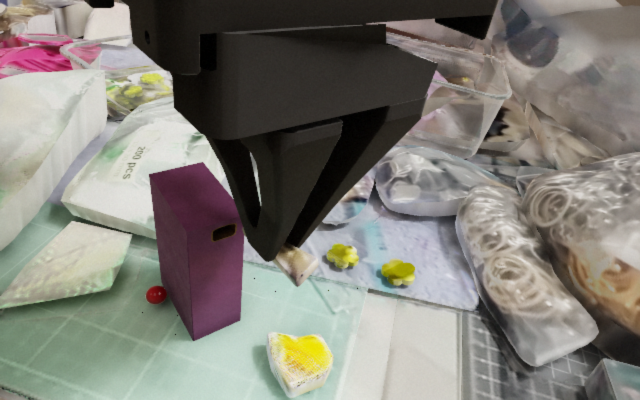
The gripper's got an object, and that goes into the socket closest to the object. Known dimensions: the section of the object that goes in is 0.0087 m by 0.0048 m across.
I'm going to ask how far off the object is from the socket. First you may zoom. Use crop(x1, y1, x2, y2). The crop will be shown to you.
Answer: crop(200, 190, 310, 300)
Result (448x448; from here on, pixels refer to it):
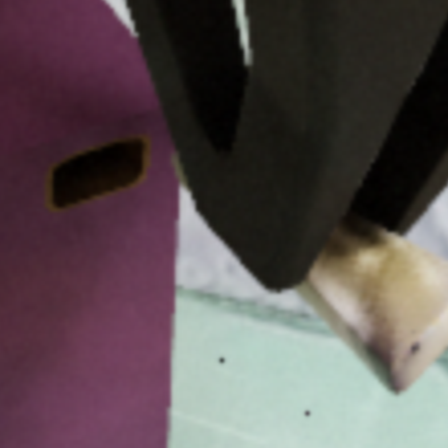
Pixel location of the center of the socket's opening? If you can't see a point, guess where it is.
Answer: (98, 172)
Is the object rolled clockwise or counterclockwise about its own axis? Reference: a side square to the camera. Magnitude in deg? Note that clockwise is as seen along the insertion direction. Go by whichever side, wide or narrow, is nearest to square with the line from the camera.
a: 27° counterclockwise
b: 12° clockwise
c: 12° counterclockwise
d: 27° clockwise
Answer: d
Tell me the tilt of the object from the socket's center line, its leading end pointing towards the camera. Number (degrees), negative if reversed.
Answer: -9
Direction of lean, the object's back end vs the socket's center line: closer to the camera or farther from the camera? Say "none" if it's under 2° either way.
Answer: closer
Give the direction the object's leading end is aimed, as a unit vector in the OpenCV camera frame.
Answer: [-0.64, -0.35, 0.68]
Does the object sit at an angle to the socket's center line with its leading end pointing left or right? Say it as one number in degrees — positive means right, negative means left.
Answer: -9
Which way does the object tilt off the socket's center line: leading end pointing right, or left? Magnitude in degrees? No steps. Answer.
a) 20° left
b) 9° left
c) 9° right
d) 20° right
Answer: b
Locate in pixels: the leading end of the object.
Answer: (191, 153)
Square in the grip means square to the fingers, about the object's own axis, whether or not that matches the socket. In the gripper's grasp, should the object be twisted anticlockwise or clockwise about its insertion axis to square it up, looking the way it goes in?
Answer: Clockwise
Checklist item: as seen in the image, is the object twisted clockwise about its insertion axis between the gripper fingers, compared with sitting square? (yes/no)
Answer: No
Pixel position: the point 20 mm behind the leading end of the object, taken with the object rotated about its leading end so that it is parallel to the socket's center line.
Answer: (287, 273)
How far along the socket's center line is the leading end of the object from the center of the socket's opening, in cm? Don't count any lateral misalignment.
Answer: 0.5 cm
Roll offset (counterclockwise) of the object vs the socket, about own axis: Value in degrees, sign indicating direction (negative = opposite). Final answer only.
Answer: +13
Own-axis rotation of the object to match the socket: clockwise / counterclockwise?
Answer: clockwise
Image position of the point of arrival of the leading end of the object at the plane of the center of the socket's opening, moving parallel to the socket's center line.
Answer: (170, 126)
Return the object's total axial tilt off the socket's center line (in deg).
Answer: 13
